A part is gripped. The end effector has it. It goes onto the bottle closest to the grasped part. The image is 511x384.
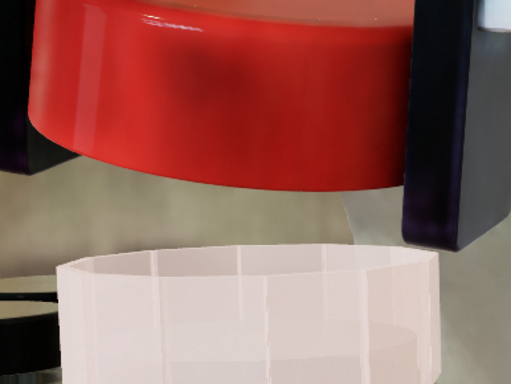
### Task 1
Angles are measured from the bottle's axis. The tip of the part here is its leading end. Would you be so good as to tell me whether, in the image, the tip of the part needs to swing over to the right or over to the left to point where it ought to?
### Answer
It needs to swing 7° over to the right.
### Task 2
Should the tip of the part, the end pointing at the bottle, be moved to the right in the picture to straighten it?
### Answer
Yes
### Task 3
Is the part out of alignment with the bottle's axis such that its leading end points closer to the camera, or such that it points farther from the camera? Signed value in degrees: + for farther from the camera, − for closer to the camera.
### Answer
13
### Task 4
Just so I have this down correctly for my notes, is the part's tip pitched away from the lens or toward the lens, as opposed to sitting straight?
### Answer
Away
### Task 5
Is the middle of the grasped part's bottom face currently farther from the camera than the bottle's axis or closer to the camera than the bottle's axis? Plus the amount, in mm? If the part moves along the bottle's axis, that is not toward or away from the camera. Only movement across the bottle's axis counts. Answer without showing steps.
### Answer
farther, 2.0 mm
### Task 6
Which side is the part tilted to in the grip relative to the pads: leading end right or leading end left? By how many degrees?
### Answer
left, 3°
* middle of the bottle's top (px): (250, 259)
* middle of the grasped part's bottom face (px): (247, 131)
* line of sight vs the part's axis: 76°
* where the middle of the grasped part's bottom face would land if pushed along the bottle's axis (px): (252, 258)
